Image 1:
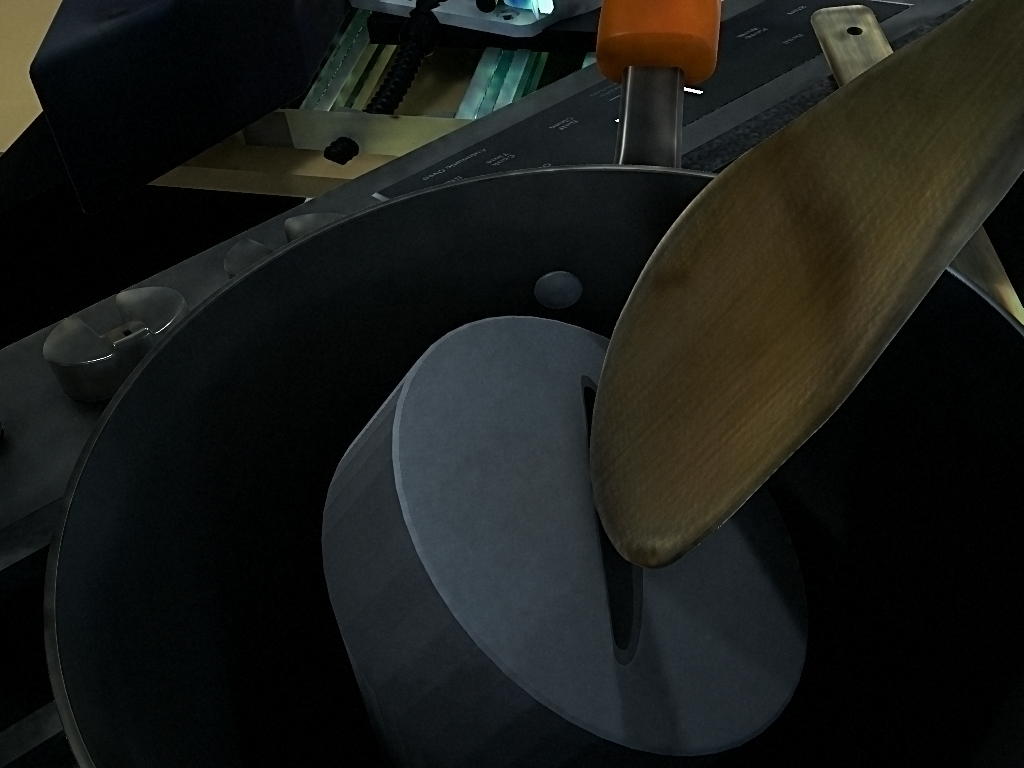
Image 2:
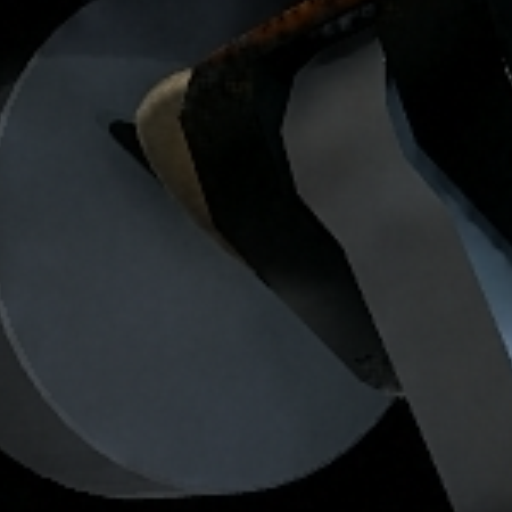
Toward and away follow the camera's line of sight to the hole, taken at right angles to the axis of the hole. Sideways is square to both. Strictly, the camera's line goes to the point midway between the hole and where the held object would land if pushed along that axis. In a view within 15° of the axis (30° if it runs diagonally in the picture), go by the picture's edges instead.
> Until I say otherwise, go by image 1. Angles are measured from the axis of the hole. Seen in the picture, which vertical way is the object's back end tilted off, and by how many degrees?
Up, 3°
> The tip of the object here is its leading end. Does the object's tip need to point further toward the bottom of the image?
No
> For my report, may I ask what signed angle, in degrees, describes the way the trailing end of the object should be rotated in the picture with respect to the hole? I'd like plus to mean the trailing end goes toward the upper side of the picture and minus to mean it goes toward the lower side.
-3°
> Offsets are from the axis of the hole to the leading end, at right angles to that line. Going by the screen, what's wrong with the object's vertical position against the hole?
It's high
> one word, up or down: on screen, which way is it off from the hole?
up
